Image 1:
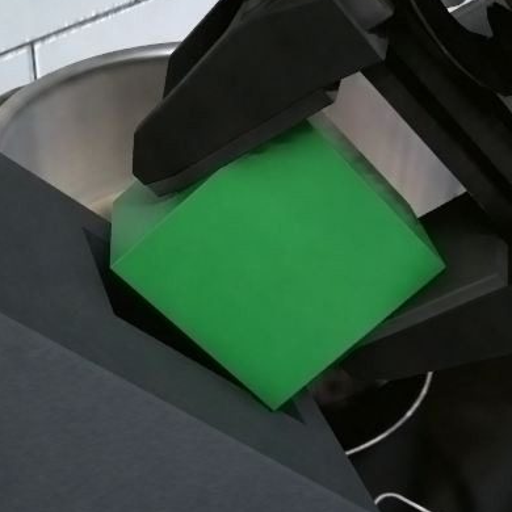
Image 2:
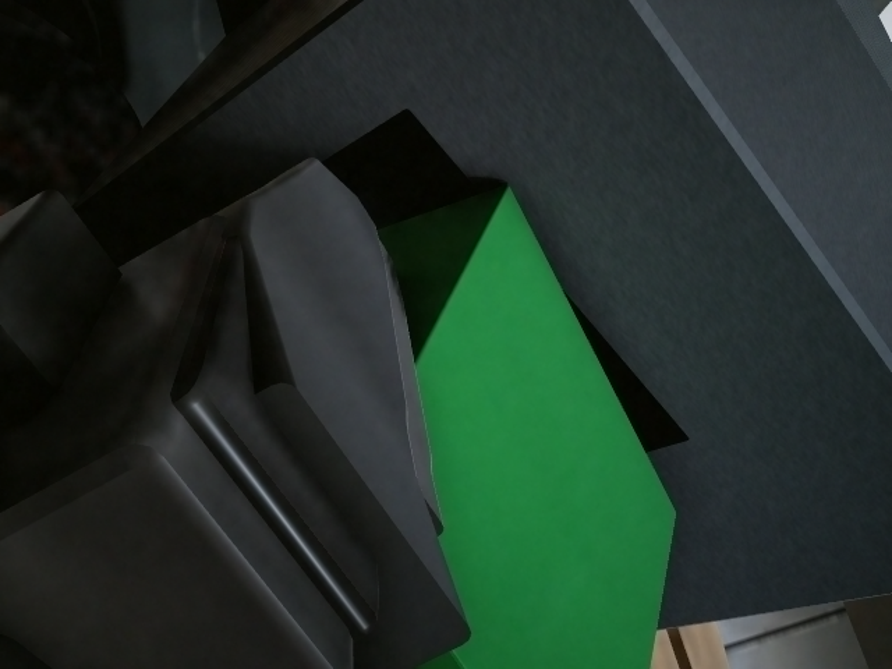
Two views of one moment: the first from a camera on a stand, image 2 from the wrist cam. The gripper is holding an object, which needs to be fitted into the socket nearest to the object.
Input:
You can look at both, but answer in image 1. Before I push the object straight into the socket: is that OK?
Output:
Not yet. Swing the object's tail end 8° to the left and 2° away from the viewer, pivoting on its leading end. Turn it 10° anticlockwise, as seen from its tail end. Move the object 2.6 mm to the right and 4.5 mm away from the viewer. Then slide it straight in.
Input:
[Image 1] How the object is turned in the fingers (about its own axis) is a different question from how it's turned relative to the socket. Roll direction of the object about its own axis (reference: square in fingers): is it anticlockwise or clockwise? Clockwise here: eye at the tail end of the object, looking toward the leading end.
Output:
clockwise
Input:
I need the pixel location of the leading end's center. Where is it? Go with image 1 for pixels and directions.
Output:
(191, 304)
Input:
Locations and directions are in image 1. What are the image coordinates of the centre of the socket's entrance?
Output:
(193, 325)
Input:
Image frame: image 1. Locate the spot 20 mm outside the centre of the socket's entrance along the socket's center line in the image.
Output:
(268, 238)
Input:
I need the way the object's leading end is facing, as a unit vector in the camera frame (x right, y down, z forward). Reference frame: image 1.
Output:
[-0.75, 0.64, 0.17]
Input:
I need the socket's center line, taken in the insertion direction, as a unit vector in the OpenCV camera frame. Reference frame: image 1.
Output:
[-0.65, 0.75, 0.14]
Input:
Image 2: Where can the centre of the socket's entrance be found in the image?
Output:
(436, 341)
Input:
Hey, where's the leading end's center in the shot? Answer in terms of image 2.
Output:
(473, 392)
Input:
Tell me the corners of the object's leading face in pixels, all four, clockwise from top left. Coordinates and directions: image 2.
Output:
(264, 268), (508, 182), (677, 512), (447, 550)
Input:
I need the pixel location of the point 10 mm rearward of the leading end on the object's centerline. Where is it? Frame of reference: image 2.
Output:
(443, 461)
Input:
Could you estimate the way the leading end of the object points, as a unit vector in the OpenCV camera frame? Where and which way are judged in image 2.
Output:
[0.28, -0.57, 0.77]
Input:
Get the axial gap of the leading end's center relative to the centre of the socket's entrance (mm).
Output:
3.7 mm
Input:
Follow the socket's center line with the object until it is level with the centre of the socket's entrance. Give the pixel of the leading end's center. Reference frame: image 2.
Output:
(484, 364)
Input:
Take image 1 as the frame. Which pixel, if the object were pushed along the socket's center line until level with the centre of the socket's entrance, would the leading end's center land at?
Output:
(177, 321)
